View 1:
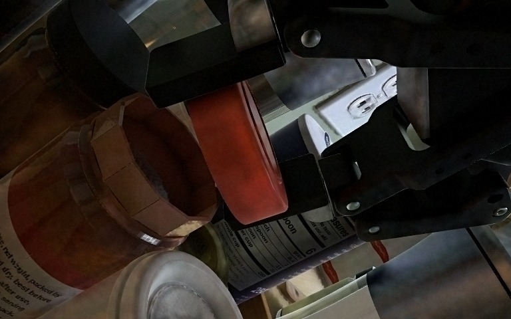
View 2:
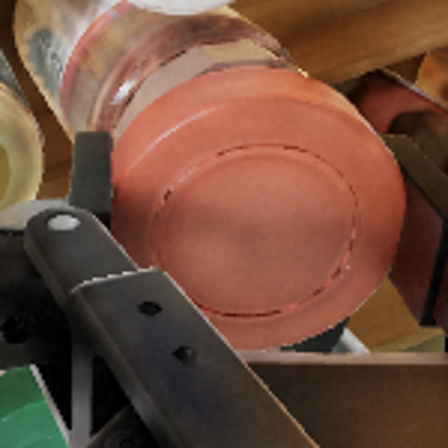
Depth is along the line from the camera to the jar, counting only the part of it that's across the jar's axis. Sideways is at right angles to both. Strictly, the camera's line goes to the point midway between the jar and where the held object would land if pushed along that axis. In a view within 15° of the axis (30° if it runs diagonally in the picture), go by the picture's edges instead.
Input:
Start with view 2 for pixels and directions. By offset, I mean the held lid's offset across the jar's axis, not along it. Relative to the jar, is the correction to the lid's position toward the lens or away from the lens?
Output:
Away from the lens
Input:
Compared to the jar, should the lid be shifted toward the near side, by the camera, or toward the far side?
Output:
Toward the far side, 4 mm.
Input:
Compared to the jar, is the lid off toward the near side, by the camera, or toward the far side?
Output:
Toward the near side, 4 mm.
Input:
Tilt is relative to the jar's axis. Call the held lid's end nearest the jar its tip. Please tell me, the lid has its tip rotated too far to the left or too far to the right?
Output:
Too far to the right.
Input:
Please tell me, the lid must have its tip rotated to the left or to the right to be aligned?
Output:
To the left.
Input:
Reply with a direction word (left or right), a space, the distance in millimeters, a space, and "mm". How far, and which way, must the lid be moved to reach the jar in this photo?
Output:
right 3 mm
